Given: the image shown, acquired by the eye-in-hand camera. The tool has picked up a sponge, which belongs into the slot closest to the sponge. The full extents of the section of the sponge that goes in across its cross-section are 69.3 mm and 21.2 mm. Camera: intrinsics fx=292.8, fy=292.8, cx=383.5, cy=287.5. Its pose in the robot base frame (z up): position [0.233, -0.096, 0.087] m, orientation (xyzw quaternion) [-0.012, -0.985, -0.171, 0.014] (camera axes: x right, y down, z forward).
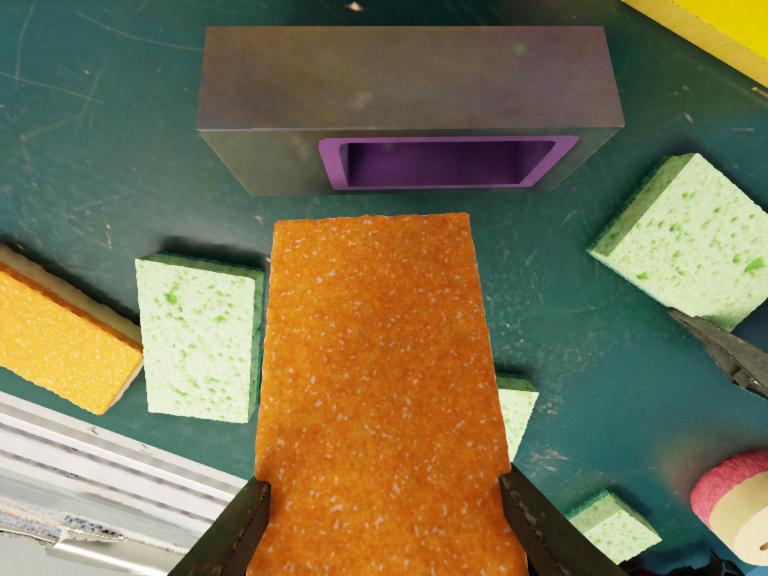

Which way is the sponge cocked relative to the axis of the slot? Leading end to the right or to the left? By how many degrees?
2° left

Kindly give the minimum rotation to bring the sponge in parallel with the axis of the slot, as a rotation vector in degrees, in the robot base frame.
[-8, 0, -1]

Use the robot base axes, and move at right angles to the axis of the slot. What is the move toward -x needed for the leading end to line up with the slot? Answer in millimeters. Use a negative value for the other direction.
27

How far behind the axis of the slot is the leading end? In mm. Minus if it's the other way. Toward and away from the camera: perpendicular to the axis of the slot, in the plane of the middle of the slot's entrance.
2

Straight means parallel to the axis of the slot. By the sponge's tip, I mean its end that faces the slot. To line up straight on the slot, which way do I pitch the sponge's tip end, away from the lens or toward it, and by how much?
Toward the lens, 8°

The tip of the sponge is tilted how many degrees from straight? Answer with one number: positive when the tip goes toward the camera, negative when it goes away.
-8°

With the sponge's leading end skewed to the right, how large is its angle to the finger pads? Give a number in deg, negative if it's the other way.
0

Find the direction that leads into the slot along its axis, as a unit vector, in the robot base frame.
[0.00, -0.86, -0.52]

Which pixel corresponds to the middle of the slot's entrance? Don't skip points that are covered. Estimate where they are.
(440, 166)

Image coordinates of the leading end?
(372, 228)

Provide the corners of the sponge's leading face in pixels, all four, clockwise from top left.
(273, 216), (468, 209), (454, 238), (291, 244)

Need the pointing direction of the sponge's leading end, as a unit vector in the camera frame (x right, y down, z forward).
[-0.05, -0.94, 0.33]

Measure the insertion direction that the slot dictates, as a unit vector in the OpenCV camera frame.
[-0.03, -0.98, 0.20]

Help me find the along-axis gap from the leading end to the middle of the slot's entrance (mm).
22

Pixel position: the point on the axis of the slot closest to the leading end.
(445, 220)

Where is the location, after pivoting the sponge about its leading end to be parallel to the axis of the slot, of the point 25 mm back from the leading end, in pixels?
(374, 292)

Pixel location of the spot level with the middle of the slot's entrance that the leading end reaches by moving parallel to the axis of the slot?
(371, 175)
